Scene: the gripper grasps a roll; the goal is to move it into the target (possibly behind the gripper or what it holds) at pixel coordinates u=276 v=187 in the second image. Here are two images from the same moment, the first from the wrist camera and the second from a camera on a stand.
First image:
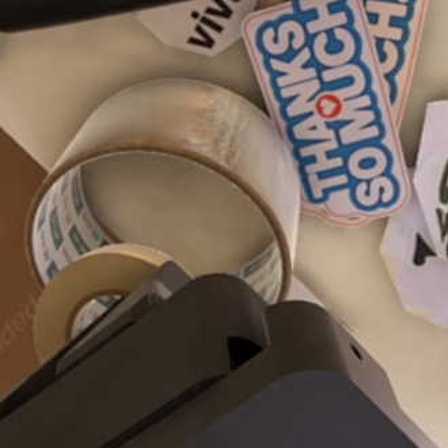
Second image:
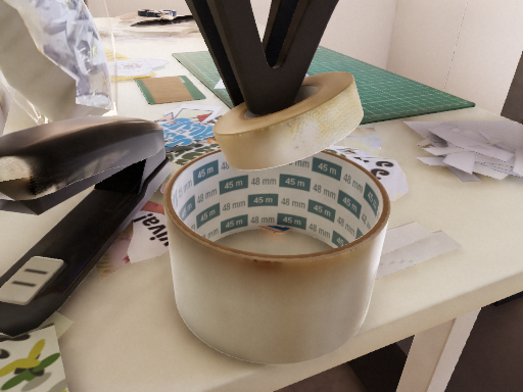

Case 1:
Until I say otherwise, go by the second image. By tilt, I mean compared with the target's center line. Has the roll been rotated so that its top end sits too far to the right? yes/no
no
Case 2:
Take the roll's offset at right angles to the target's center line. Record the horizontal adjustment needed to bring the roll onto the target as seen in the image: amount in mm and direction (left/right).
4 mm left
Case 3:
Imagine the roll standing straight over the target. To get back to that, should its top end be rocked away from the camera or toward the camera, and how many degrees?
Toward the camera, 4 degrees.
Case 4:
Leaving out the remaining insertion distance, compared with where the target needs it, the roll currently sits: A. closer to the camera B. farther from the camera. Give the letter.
A
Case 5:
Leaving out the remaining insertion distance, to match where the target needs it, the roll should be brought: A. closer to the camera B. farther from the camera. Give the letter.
B
